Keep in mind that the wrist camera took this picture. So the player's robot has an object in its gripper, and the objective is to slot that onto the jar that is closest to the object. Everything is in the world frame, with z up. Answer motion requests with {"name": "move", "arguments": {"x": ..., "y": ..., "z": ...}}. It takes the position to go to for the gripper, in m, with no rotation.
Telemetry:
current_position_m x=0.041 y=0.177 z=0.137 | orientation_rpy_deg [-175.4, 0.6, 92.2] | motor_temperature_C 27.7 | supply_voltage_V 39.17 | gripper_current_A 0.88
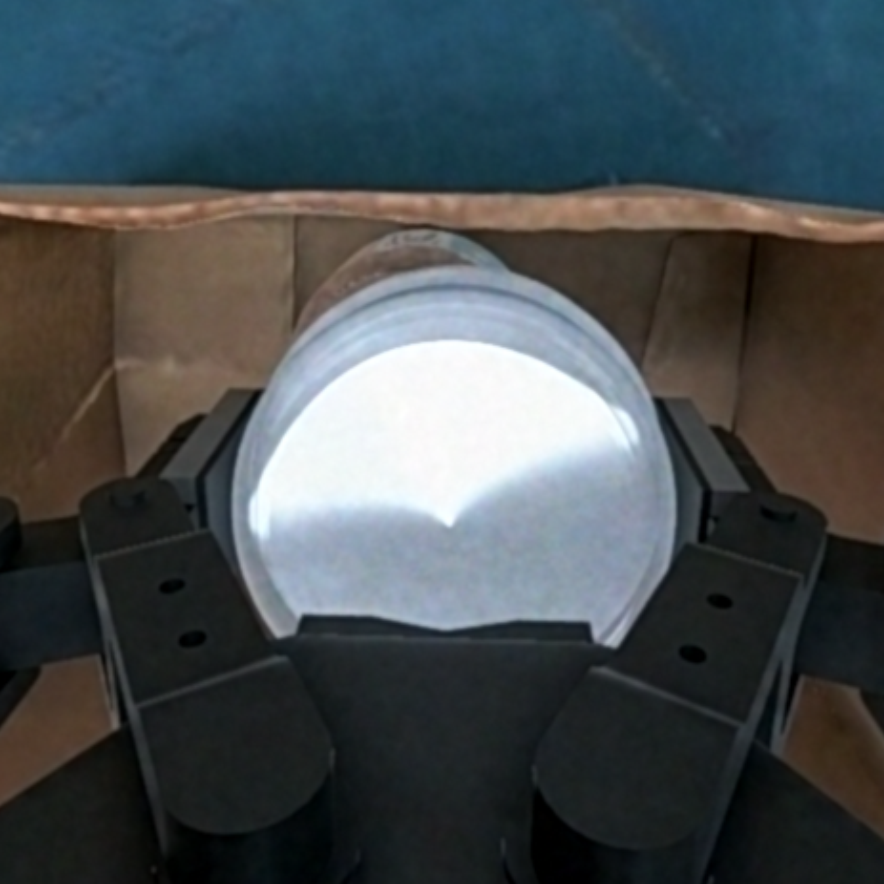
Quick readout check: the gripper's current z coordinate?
0.137
